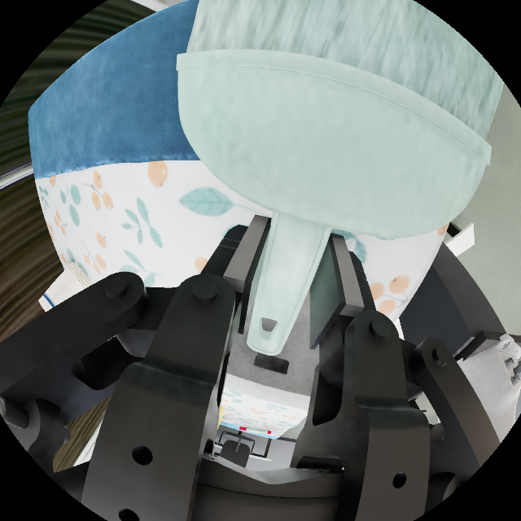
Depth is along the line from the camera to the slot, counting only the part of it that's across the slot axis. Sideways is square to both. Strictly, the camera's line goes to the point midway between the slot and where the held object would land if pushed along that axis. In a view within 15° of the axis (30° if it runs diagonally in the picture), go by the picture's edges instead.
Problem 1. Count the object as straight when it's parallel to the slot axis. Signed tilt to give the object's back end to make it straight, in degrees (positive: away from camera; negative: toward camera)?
-4°

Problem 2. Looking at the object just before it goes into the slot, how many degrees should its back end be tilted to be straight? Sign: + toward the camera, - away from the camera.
+4°

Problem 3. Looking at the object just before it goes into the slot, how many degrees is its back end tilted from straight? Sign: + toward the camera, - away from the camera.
-4°

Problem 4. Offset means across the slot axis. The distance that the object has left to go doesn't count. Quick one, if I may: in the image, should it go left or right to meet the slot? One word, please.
right
